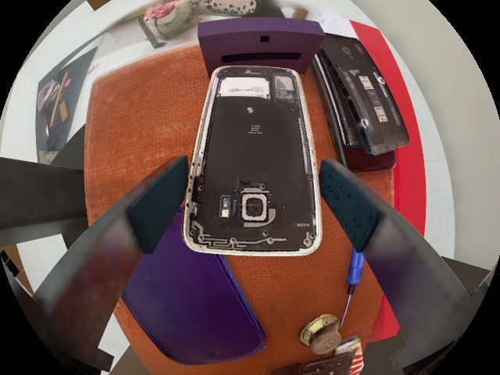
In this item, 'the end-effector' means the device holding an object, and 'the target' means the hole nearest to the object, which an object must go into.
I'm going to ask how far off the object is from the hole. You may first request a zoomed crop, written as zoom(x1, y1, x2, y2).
zoom(110, 20, 390, 300)
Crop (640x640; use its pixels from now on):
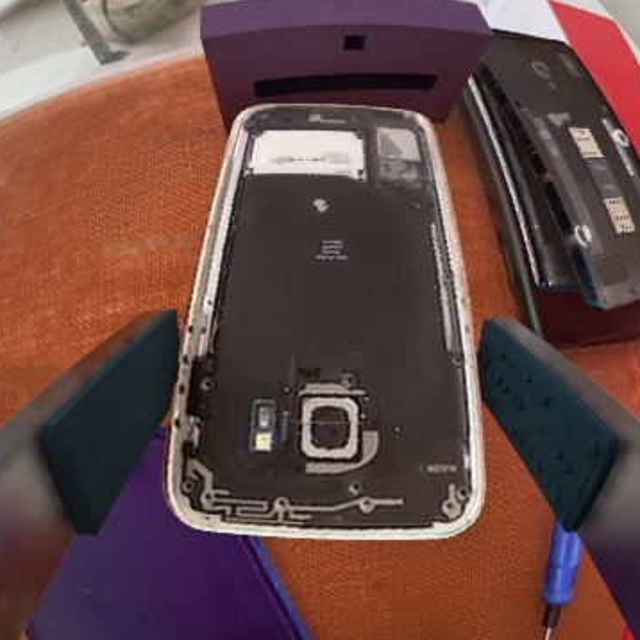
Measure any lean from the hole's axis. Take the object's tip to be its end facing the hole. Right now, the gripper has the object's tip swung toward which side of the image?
Right
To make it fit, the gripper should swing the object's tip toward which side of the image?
Left
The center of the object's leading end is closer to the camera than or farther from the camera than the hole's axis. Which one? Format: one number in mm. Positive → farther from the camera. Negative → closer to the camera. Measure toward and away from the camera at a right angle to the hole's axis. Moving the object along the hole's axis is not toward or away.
-1.5
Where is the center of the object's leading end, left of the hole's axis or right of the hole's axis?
Left
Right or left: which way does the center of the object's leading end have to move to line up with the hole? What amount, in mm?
7.6 mm right
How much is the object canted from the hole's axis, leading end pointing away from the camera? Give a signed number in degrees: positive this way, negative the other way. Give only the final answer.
19.6
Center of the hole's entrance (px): [348, 82]
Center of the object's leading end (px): [335, 112]
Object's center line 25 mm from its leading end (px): [334, 151]
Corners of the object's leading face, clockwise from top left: [252, 103], [417, 110], [413, 128], [255, 121]
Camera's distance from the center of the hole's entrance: 17.5 cm
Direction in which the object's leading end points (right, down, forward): [0.03, -0.95, 0.32]
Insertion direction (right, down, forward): [-0.14, -0.99, 0.02]
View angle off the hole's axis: 48.1 degrees
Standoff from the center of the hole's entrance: 16.0 mm
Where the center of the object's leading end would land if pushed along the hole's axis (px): [328, 83]
